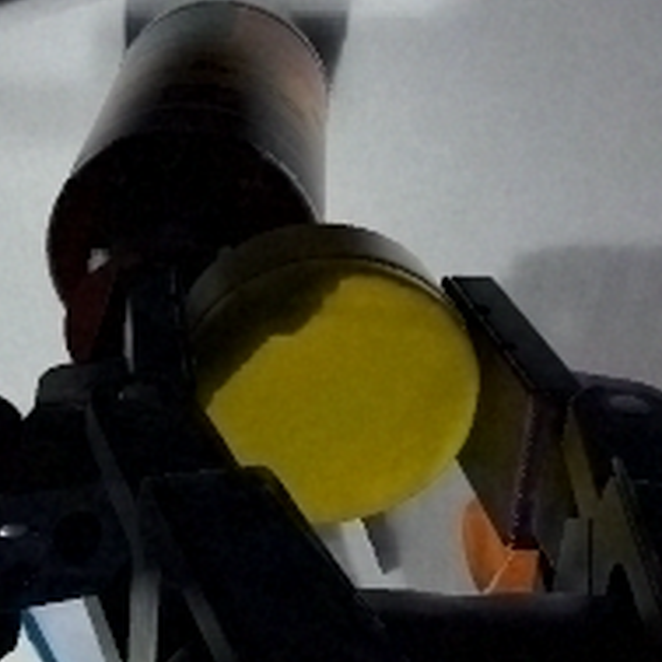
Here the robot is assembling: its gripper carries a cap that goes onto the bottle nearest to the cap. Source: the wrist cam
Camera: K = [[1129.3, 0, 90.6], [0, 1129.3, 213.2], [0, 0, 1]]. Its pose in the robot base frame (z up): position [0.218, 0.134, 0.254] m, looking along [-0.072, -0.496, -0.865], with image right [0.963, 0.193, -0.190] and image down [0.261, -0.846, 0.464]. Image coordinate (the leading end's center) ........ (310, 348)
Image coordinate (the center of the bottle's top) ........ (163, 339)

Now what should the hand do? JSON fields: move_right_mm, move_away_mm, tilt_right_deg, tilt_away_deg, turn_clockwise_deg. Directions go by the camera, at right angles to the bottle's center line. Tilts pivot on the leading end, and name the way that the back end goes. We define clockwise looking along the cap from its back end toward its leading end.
{"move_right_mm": -21.8, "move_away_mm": 11.1, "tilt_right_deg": -10, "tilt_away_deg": 4, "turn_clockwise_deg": 0}

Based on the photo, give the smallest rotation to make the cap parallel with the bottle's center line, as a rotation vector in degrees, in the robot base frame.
[6, -10, 0]

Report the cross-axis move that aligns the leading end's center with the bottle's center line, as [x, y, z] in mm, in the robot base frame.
[-20.1, -14.0, 0.0]

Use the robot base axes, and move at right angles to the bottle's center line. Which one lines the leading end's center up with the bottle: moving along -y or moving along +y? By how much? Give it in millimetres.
-y, 14 mm

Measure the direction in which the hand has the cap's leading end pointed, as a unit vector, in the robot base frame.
[-0.17, -0.10, -0.98]
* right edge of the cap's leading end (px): (448, 357)
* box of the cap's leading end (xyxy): [170, 222, 451, 462]
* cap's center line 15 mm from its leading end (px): (329, 409)
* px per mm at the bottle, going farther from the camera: 5.2
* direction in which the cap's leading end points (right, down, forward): [0.00, -0.41, 0.91]
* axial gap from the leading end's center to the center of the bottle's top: 12 mm
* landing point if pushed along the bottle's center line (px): (312, 302)
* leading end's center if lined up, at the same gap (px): (152, 386)
